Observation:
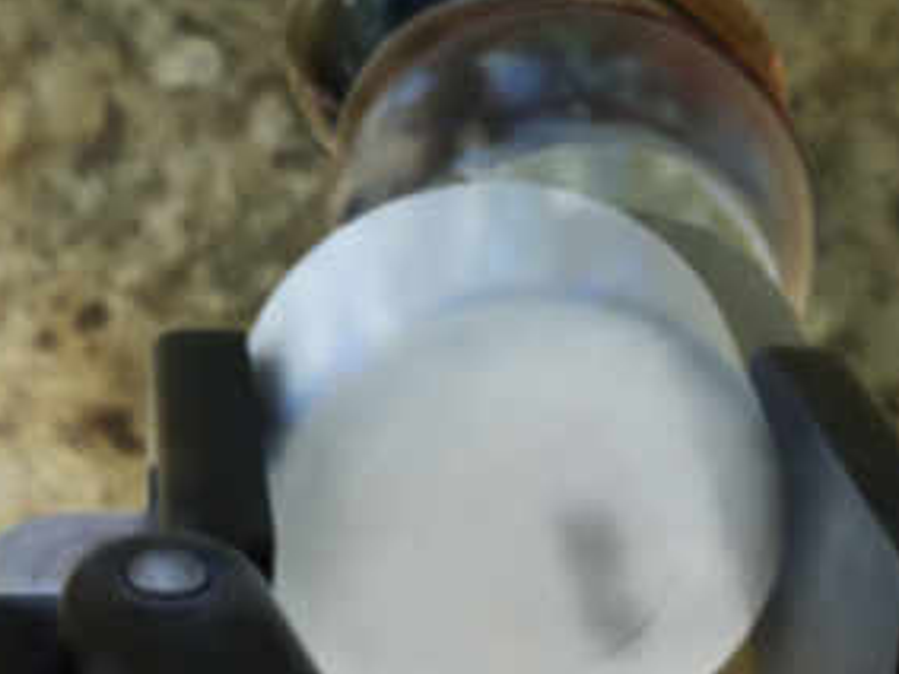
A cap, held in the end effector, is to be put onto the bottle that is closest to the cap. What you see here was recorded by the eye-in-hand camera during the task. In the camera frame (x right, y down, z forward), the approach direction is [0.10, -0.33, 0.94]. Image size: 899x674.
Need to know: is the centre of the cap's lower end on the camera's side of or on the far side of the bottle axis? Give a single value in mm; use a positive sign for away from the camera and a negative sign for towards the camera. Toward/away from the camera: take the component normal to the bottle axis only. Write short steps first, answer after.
Leading end at x=484, y=416, bottle at x=605, y=394
Gap along the axis ≈ 15.9 mm
Pushed straight on, it lands at x=474, y=332
Its miss has a component of 81.2 px towards the camera
Scale that way ≈ 10.25 px/mm
Offset = 81.2 / 10.25 = 7.9 mm
=> -7.9
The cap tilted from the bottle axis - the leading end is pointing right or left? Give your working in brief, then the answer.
Leading end at x=484, y=416
10 mm back along its center line: x=501, y=476
If it were straight, that would be at x=491, y=477
The difference has a component of 9.3 px right
At about 13.13 px/mm, that's 9.3 / 13.13 = 0.7 mm
Its rear end leans asin(0.7 / 10) = 4° that way, so its leading end points left
=> left
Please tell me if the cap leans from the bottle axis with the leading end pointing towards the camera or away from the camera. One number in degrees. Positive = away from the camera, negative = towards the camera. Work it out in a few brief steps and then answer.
Leading end at x=484, y=416
10 mm back along its center line: x=501, y=476
If it were straight, that would be at x=491, y=477
The difference has a component of 0.0 px towards the camera
At about 11.61 px/mm, that's 0.0 / 11.61 = 0.0 mm
Its rear end leans asin(0.0 / 10) = 0° that way
=> 0
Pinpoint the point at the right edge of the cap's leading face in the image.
x=737, y=370
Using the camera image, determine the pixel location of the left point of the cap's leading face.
x=237, y=462
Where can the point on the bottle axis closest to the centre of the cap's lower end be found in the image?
x=626, y=483
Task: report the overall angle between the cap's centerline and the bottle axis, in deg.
4°
